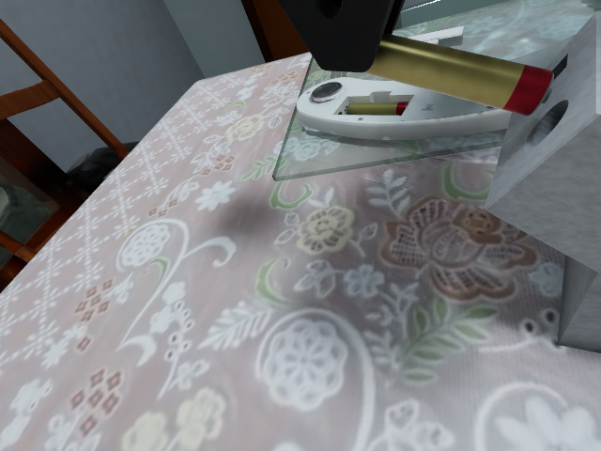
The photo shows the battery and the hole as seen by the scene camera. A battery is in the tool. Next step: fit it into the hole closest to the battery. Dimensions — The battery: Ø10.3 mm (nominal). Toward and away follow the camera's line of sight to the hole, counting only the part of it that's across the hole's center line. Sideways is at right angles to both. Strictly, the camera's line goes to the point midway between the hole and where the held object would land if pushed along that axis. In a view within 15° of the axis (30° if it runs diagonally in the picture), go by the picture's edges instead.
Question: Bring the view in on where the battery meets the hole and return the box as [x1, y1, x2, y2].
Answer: [301, 0, 601, 300]
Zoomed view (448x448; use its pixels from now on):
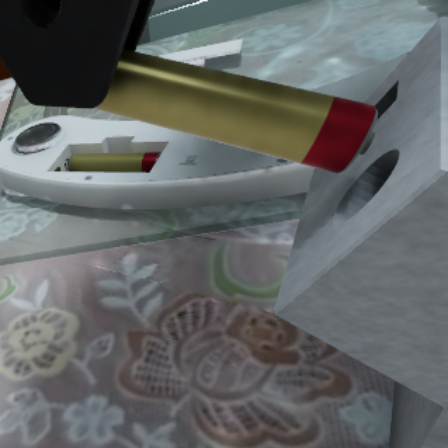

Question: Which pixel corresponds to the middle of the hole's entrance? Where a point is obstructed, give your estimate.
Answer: [364, 188]

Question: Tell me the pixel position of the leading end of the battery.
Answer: [368, 143]

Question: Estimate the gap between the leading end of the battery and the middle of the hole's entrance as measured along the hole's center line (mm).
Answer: 3.1

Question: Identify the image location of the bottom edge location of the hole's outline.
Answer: [333, 223]

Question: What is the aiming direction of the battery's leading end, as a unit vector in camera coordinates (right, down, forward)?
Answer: [0.88, 0.38, -0.28]

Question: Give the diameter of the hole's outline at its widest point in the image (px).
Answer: 98

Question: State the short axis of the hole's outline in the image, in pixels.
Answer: 24

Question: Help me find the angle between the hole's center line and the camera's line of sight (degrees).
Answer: 74

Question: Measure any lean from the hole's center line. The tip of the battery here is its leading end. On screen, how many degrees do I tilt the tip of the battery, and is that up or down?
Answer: 11°, down

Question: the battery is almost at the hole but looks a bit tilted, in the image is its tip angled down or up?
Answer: its tip is angled up.

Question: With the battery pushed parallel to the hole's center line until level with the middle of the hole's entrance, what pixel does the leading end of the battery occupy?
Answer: [387, 152]

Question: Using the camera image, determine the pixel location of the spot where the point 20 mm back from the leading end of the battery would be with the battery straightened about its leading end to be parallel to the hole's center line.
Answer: [251, 86]

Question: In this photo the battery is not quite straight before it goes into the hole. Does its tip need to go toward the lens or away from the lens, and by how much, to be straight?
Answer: Away from the lens, 3°

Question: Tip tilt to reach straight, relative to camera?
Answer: 3° away from the camera.

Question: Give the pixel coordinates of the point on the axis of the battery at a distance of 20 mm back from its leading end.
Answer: [237, 111]

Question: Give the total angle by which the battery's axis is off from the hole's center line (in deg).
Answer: 12
